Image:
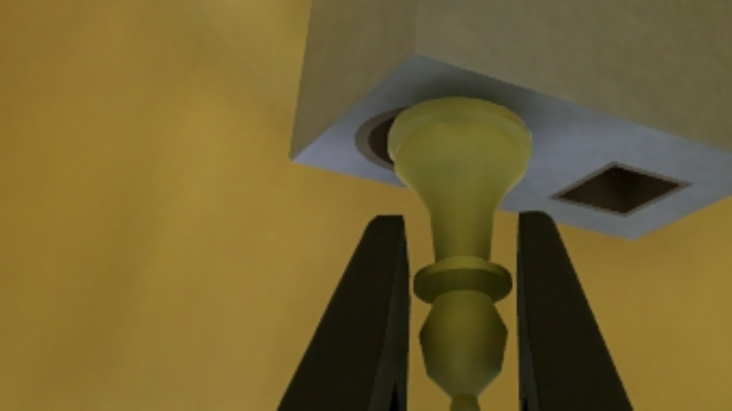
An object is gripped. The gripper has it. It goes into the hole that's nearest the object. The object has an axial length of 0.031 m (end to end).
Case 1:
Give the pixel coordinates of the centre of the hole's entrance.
[443, 144]

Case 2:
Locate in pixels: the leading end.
[460, 135]

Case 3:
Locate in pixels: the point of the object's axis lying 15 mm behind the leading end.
[458, 259]

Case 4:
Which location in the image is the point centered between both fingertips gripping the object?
[463, 242]

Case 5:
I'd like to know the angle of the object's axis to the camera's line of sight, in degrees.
57

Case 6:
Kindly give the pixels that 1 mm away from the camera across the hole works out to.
3.5

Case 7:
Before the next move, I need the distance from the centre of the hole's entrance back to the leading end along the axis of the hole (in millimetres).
3

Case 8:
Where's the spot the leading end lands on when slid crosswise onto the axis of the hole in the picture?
[442, 164]

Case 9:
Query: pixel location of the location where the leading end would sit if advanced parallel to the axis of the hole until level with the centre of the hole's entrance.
[461, 114]

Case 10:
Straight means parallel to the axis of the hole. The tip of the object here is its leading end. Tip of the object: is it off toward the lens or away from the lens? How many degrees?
Away from the lens, 7°

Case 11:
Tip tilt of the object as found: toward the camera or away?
As found, the tip is tilted 7° away from the camera.

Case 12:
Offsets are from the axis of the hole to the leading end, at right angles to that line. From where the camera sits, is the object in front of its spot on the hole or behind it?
in front
